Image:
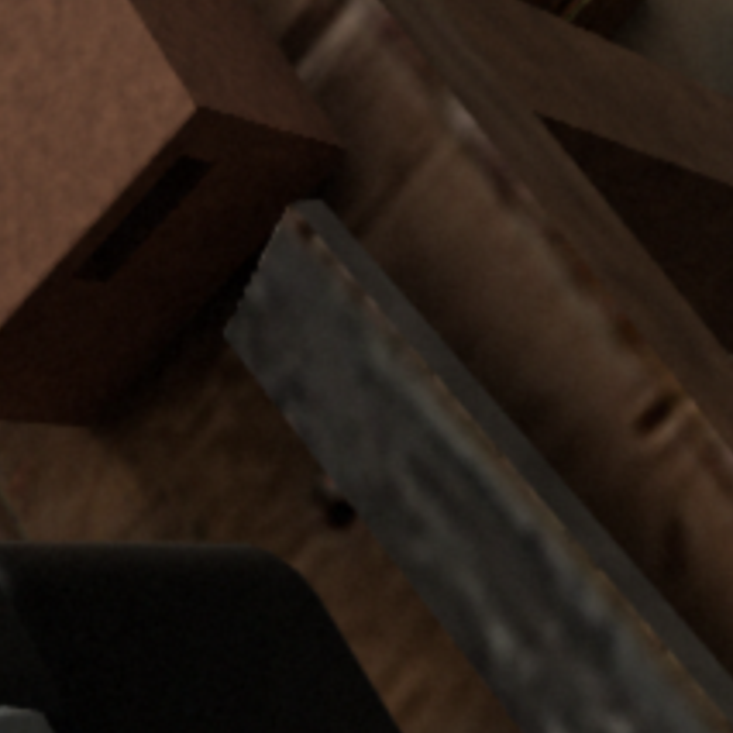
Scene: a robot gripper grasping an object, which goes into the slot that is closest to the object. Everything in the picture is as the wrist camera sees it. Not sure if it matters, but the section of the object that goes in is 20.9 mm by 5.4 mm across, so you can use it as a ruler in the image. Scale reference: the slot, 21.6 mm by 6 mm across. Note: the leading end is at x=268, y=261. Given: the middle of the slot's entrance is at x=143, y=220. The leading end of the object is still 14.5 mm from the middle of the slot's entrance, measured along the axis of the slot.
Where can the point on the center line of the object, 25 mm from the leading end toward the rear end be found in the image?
x=390, y=415
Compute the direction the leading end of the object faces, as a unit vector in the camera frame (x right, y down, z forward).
[-0.61, -0.69, 0.38]
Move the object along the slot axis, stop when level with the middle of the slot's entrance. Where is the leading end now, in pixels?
x=212, y=172
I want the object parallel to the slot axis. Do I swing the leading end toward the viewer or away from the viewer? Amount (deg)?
away, 1.3°
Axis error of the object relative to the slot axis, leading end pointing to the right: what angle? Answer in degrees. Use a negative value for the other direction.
-5.5
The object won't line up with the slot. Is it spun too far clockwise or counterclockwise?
It's spun 13.9° too far counterclockwise.
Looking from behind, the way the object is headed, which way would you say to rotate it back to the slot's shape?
Clockwise.
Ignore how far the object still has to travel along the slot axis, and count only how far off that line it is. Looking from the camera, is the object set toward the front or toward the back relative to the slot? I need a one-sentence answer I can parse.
It is set toward the front.
